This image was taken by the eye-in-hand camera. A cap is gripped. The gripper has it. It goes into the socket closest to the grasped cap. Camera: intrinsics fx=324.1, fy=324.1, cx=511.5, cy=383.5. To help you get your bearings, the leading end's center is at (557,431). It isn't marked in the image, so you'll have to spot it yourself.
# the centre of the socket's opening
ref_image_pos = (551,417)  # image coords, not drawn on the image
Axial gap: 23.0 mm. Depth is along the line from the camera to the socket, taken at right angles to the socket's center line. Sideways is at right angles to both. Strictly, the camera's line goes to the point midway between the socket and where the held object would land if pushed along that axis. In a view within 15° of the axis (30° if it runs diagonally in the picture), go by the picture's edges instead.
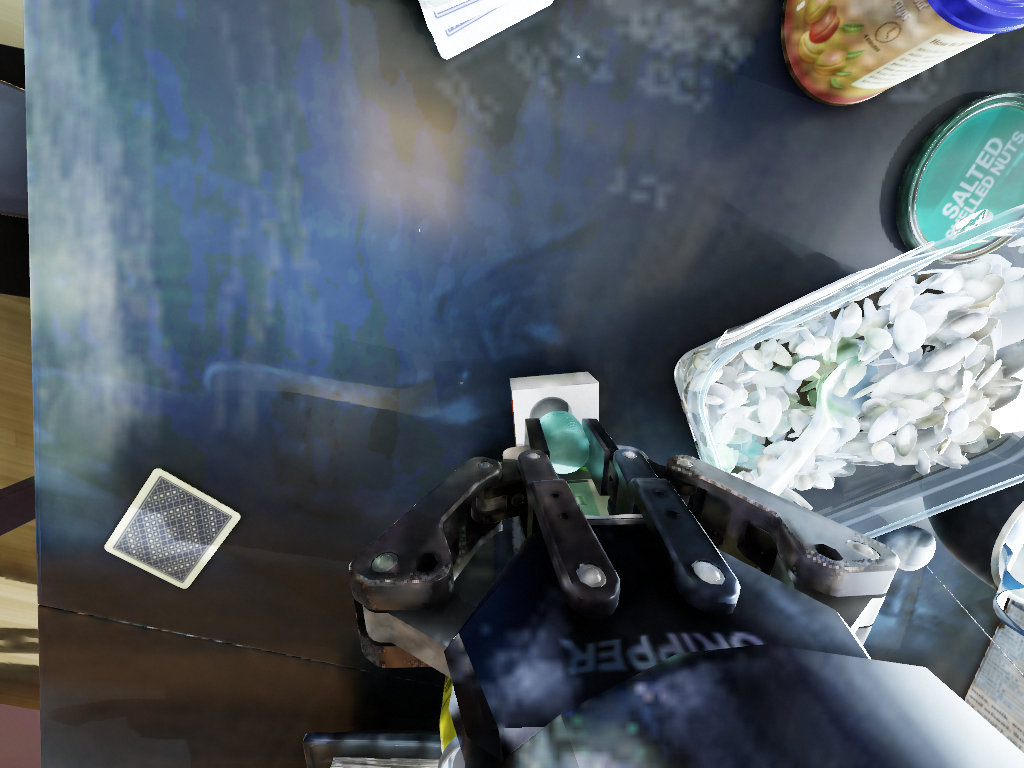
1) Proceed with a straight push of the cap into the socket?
No. Swing the cap's rear end 2° right and 5° towards the camera, pivoting on its leading end. Move the cap 2 mm away from the camera. Then push it straight in.
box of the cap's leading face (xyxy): [534, 410, 580, 450]
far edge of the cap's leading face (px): (565,449)
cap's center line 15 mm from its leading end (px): (562,446)
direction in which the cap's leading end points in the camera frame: [-0.04, -0.37, 0.93]
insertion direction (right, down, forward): [-0.04, -0.29, 0.96]
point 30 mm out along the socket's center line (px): (560,439)
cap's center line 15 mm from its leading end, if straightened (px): (562,444)
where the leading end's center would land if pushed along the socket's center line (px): (550,415)
